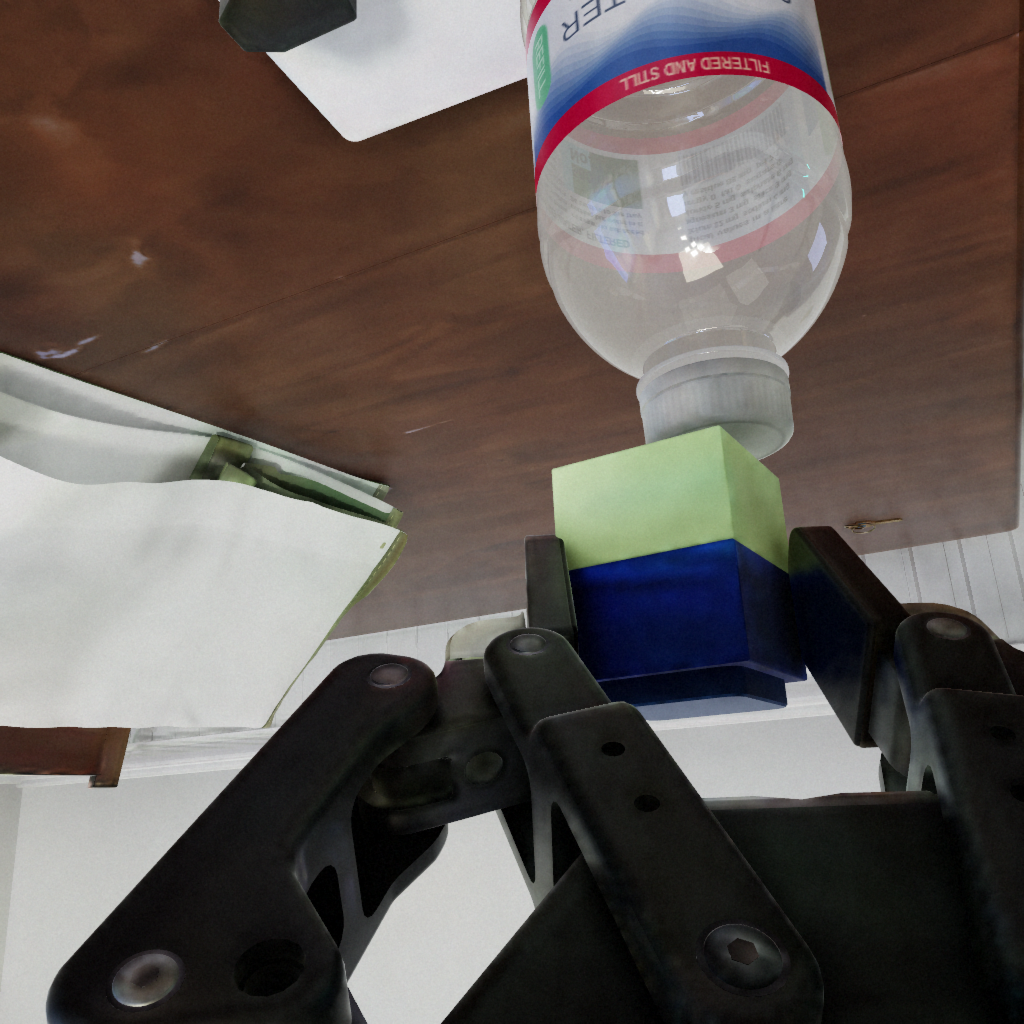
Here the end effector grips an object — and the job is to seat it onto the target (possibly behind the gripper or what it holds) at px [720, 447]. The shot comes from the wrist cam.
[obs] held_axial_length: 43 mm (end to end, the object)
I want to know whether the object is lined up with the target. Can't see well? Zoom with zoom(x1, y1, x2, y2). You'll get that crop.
zoom(480, 370, 940, 830)
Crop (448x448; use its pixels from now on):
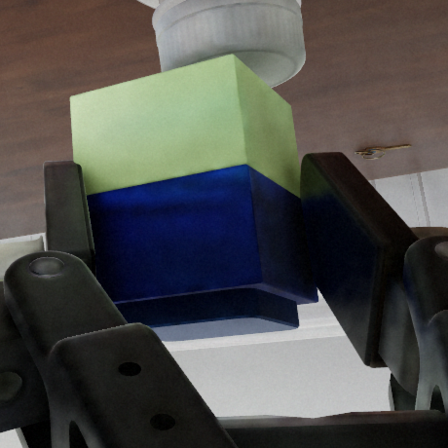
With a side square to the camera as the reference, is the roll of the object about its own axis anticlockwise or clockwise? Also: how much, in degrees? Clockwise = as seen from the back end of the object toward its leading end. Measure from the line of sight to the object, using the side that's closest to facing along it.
Anticlockwise, 21 degrees
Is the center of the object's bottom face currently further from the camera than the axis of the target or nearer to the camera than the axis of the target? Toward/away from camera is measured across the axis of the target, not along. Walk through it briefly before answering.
Leading end at (183, 100), target at (233, 75)
Gap along the axis ≈ 6.0 mm
Pushed straight on, it lands at (179, 71)
Its miss has a component of 11.2 px nearer to the camera
Scale that way ≈ 1.89 px/mm
Offset = 11.2 / 1.89 = 5.9 mm
Answer: Nearer
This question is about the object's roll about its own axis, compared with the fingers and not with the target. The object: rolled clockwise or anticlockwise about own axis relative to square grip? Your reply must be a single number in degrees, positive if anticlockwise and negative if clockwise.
+32
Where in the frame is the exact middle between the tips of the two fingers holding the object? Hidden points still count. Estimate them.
(187, 200)
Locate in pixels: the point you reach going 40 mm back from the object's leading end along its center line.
(205, 313)
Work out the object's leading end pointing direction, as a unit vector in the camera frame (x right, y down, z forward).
[-0.04, -0.95, 0.32]
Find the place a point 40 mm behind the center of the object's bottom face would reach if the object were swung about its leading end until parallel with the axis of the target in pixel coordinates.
(207, 313)
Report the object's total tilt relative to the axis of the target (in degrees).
1 degree
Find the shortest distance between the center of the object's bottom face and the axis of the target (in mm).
11.7 mm
